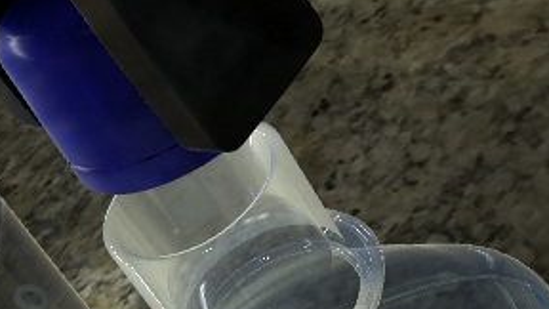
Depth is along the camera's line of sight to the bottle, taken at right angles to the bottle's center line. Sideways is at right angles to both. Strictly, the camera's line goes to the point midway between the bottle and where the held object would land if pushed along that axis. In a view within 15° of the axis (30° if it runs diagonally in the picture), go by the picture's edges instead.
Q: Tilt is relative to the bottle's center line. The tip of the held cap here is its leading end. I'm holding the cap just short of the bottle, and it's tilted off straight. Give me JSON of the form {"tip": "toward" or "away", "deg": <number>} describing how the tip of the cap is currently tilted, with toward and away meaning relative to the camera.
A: {"tip": "toward", "deg": 4}

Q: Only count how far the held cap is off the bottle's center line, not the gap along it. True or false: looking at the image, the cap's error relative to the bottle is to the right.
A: True

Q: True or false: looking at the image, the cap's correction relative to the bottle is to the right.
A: False

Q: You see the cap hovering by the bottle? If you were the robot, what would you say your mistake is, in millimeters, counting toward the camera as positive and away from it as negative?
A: -8.2 mm
